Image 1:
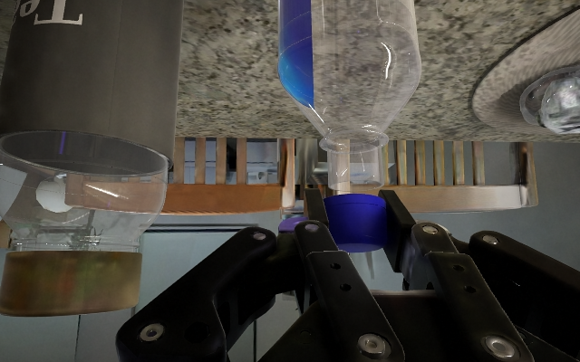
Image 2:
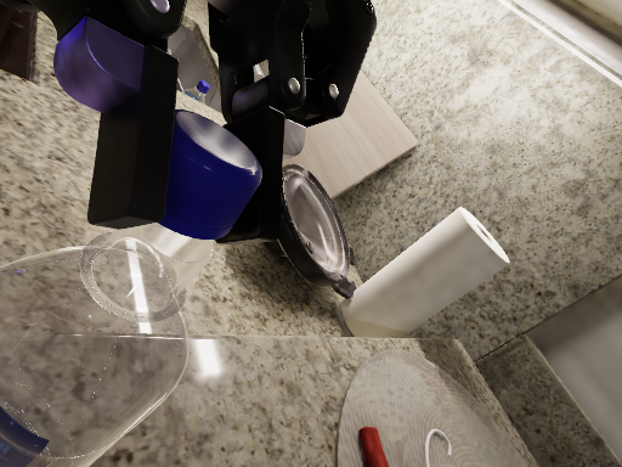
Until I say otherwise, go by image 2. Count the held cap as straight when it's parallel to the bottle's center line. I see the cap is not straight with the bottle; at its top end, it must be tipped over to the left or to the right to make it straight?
It must be tipped to the right.
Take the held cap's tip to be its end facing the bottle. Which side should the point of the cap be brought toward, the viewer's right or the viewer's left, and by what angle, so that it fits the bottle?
The viewer's left, 6°
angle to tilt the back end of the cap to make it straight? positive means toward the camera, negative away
+4°
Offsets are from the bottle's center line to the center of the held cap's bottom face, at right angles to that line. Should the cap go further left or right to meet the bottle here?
right
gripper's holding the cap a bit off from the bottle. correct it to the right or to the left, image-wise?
to the right
